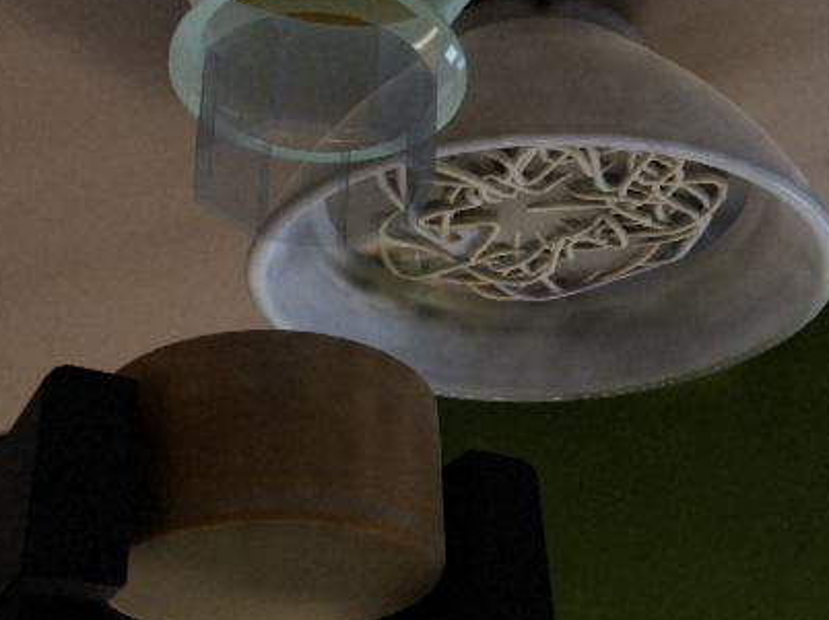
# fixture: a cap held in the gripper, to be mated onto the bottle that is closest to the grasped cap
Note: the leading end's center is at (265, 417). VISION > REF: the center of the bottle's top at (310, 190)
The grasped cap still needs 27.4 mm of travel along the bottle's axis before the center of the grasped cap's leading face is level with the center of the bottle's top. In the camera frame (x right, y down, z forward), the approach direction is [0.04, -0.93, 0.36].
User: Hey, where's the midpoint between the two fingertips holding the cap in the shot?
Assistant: (267, 491)

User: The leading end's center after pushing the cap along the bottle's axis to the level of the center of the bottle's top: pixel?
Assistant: (283, 161)

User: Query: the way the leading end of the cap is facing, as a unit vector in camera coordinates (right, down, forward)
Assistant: [-0.05, -0.88, 0.48]

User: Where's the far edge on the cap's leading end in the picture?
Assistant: (263, 489)

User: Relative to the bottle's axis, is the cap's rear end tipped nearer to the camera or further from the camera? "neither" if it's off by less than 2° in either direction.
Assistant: Nearer

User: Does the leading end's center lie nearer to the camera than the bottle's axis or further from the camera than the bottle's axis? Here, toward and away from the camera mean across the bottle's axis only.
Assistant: Nearer

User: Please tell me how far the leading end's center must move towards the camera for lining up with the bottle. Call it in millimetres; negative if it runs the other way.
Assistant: -5.1

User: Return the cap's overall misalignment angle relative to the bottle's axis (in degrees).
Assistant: 9°
